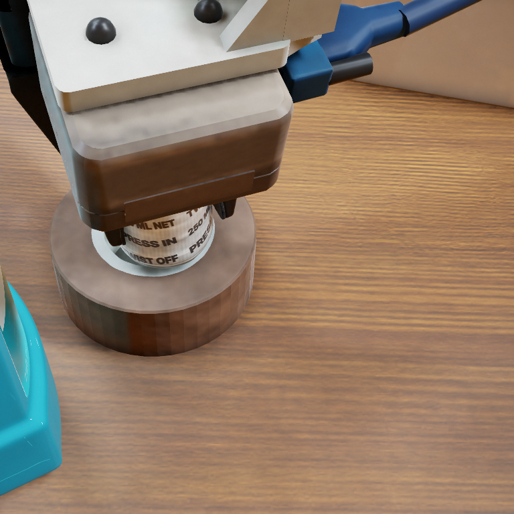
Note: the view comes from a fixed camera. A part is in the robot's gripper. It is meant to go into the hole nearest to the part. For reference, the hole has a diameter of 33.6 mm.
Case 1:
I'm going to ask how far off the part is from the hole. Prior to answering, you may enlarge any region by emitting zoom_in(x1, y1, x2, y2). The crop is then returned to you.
zoom_in(90, 140, 280, 330)
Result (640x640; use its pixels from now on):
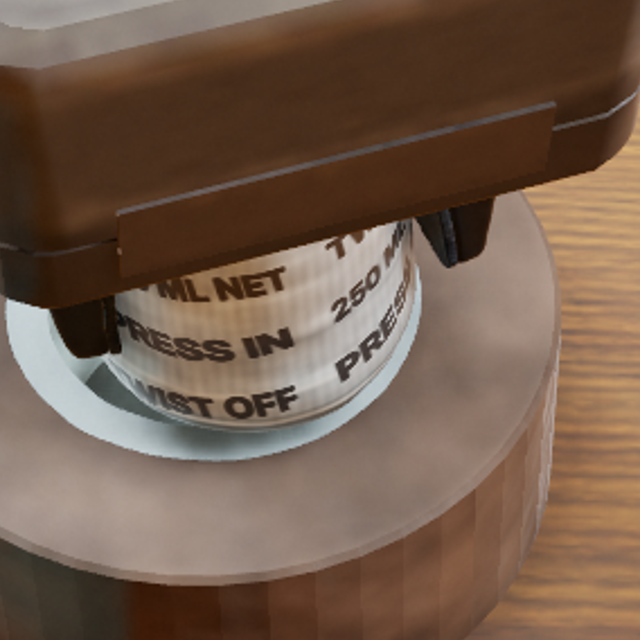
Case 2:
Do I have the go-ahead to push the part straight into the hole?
No. Swing the part's back end 6° further from the camera, pivoting on its lower end. Move the part 4 mm to the left and 4 mm further from the camera. Then push it straight in.
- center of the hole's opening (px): (215, 297)
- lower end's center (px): (252, 307)
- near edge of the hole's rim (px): (222, 428)
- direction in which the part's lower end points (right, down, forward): [-0.04, 0.53, 0.84]
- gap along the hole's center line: 3 mm
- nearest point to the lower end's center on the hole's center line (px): (213, 277)
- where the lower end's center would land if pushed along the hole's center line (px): (253, 327)
